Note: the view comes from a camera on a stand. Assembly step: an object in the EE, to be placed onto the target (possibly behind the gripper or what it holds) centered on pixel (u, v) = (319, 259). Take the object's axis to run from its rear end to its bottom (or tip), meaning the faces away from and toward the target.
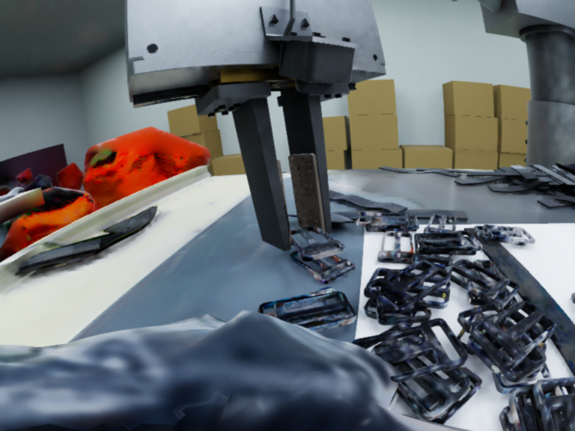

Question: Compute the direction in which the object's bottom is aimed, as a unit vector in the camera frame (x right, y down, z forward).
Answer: [0.12, 0.94, 0.32]
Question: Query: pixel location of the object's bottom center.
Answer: (312,242)
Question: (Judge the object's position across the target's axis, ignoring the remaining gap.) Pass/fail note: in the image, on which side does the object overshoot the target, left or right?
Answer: Left
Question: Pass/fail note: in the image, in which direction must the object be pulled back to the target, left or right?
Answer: Right
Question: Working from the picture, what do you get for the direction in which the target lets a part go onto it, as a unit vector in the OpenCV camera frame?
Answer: [0.10, 0.93, 0.34]
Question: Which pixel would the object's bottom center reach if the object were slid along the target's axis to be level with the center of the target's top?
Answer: (313,260)
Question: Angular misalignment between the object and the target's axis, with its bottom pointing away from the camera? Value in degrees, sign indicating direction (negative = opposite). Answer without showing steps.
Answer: -1.3
